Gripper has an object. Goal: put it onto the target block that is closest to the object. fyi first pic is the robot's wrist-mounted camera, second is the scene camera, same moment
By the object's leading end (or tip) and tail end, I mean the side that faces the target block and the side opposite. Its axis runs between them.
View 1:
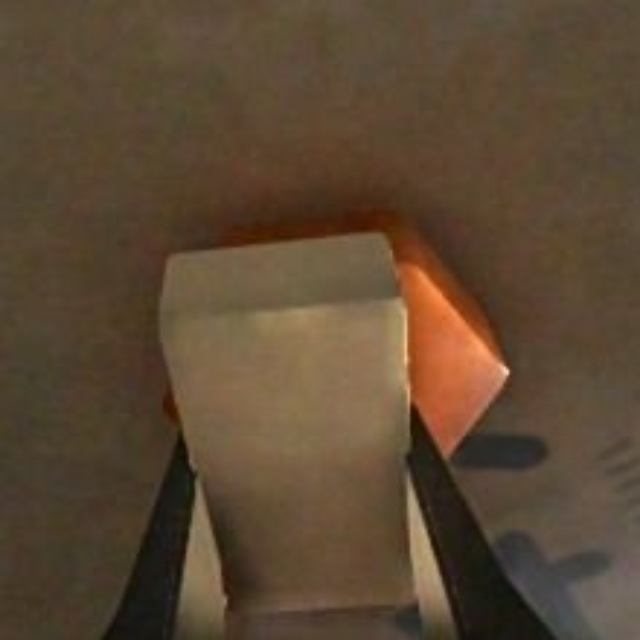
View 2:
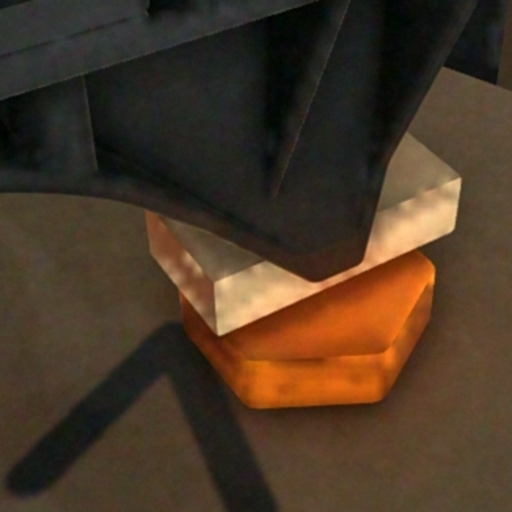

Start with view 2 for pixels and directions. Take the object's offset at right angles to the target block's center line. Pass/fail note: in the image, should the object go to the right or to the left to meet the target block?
To the right
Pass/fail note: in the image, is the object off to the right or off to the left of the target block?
Off to the left
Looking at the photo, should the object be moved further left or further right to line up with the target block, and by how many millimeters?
Further right, 0.8 mm
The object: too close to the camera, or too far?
Too far
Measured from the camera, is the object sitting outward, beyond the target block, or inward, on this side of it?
Outward
